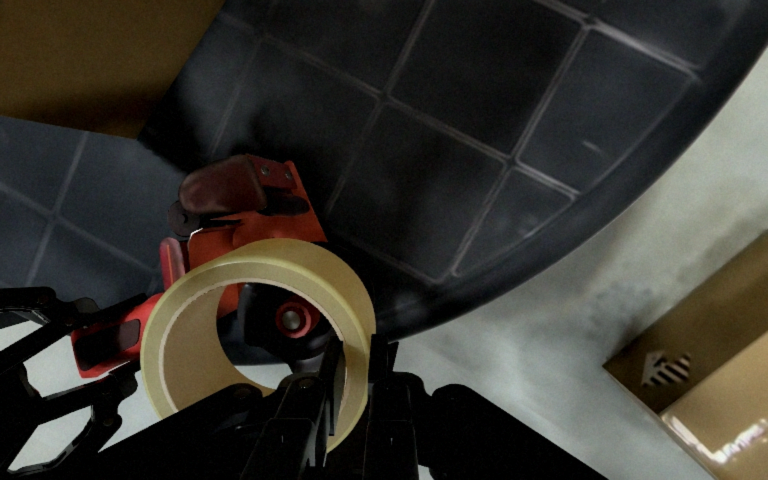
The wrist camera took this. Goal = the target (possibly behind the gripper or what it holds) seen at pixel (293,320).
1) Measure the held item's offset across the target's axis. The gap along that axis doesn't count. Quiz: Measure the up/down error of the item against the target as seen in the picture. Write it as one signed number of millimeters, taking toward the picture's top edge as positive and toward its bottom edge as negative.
+1.0 mm
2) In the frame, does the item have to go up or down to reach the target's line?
It has to go down in the frame.
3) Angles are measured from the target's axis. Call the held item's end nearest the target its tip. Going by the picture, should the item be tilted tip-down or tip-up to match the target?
tip-down
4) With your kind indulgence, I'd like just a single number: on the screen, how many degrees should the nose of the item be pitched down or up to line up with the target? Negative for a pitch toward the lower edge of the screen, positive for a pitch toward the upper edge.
-4°
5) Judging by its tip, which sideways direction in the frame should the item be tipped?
Right
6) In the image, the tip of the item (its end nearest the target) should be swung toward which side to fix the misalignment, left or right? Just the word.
right
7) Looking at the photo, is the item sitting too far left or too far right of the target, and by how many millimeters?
Too far right, 1.3 mm
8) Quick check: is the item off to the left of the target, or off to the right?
It's off to the right.
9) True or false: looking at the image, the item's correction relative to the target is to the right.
False
